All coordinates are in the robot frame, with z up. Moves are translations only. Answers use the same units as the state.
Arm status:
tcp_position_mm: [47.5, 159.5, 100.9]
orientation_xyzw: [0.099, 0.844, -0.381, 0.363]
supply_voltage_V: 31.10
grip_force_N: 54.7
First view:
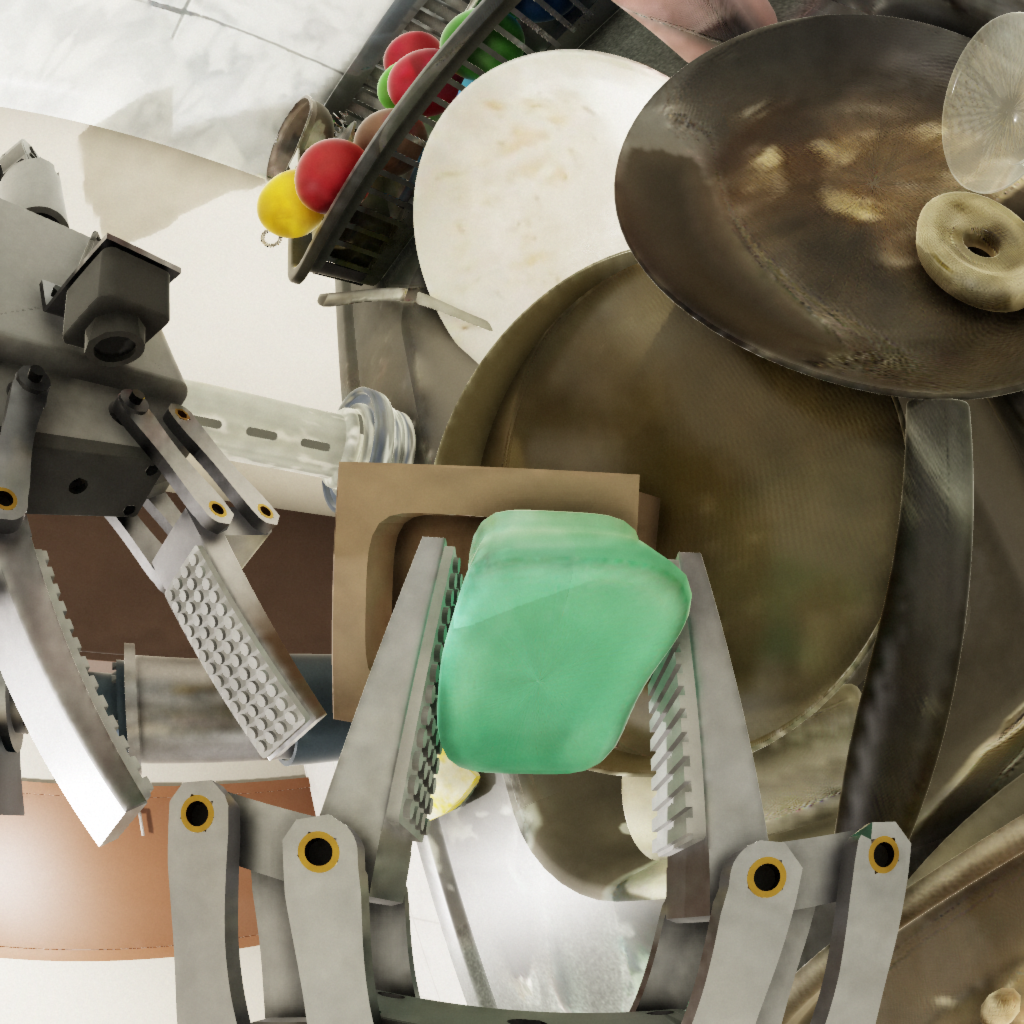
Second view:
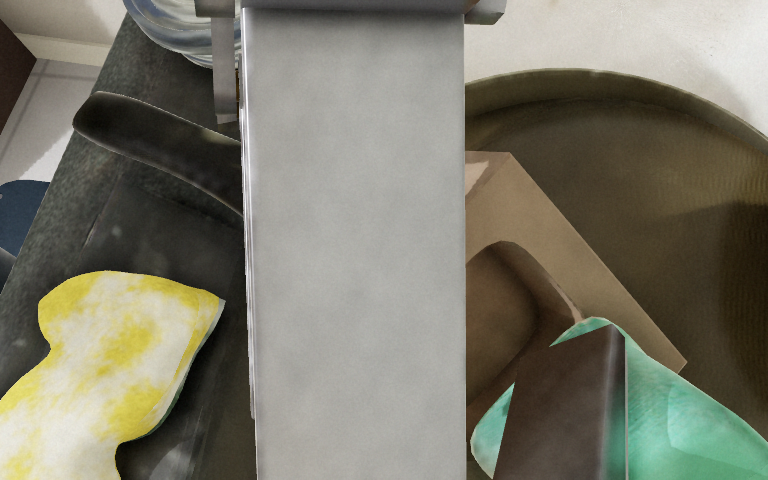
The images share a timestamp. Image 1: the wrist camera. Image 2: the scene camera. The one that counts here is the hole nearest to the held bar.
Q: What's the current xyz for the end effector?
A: [47.5, 159.5, 100.9]
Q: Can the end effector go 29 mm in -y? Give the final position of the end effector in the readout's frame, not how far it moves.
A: [47.5, 130.5, 100.9]
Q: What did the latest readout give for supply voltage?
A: 31.10 V
